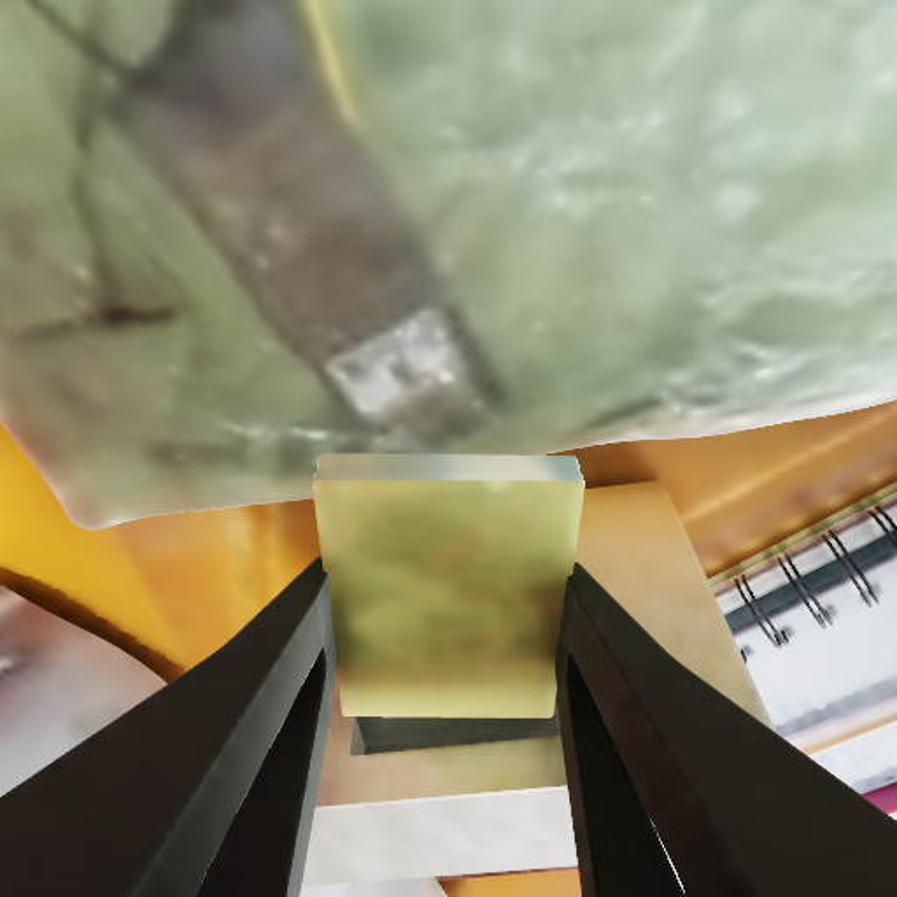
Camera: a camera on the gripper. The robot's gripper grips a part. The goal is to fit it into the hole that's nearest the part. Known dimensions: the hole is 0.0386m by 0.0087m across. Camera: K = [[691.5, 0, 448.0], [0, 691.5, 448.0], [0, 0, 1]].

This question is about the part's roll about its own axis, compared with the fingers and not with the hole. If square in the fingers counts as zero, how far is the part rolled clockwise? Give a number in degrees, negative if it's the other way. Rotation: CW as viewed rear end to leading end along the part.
0

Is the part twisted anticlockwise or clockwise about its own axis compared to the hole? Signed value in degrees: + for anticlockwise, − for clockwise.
0

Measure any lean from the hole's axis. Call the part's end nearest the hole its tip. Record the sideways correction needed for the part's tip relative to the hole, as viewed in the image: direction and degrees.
Right, 9°

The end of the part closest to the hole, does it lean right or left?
It leans left.

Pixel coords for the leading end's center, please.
(447, 702)

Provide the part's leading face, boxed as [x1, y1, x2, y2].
[341, 684, 553, 721]

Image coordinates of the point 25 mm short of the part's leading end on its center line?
(448, 600)

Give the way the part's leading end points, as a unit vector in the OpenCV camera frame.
[-0.01, 0.85, 0.53]

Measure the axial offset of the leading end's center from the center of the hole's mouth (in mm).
7.2

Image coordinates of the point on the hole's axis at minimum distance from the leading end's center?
(447, 701)

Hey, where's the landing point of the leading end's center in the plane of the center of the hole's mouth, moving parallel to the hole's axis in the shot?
(453, 726)
